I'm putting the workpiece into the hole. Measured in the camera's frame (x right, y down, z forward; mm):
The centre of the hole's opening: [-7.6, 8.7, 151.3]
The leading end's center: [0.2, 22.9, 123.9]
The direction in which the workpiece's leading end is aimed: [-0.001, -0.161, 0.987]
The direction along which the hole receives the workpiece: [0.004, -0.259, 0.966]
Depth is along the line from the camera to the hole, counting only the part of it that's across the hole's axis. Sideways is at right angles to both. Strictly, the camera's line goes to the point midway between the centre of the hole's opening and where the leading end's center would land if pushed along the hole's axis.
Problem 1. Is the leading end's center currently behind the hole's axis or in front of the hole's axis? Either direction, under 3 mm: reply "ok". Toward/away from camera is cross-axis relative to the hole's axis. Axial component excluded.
Behind
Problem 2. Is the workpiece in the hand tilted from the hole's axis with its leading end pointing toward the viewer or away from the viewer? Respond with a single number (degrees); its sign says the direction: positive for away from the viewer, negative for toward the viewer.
5.8
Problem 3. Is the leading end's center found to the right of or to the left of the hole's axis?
Right
